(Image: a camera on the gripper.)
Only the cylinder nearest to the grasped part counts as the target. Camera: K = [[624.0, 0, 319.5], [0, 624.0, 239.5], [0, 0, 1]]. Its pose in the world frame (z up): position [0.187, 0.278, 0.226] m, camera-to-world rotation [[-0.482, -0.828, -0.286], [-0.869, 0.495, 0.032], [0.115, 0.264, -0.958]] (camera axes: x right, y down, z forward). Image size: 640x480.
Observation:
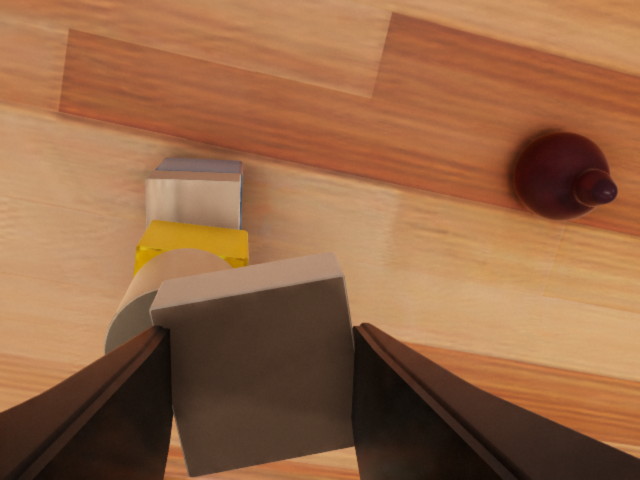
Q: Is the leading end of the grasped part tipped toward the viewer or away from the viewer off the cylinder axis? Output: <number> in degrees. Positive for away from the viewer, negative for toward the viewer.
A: 1

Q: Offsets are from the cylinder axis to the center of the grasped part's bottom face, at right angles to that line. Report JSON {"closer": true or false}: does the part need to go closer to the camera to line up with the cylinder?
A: {"closer": false}

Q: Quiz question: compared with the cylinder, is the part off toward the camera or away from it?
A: Toward it

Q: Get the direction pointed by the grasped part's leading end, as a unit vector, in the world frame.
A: [-0.03, -0.01, -1.00]

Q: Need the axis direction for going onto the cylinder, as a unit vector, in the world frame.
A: [0.00, 0.00, -1.00]

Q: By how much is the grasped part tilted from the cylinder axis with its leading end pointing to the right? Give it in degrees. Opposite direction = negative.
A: 1

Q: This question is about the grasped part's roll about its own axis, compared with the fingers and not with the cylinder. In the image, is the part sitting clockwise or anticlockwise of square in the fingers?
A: anticlockwise

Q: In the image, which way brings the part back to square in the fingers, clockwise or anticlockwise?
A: clockwise

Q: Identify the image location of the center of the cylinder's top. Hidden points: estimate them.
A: [176, 353]

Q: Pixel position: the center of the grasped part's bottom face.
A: [263, 343]

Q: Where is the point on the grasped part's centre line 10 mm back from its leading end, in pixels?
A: [263, 367]

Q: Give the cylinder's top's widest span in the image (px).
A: 146 px

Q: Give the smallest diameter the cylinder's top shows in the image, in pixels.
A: 130 px

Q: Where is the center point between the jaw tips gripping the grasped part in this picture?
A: [258, 343]

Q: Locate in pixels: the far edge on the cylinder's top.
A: [171, 417]

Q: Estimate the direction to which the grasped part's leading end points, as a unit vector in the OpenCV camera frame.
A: [-0.10, -0.24, 0.97]

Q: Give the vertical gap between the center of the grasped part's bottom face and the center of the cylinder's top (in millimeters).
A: 22.8 mm

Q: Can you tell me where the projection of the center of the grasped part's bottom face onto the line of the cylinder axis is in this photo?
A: [163, 409]

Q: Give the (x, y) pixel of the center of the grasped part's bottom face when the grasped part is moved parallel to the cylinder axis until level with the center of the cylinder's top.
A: [260, 297]

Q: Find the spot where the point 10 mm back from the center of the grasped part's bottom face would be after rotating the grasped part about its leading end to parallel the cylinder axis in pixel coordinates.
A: [265, 369]
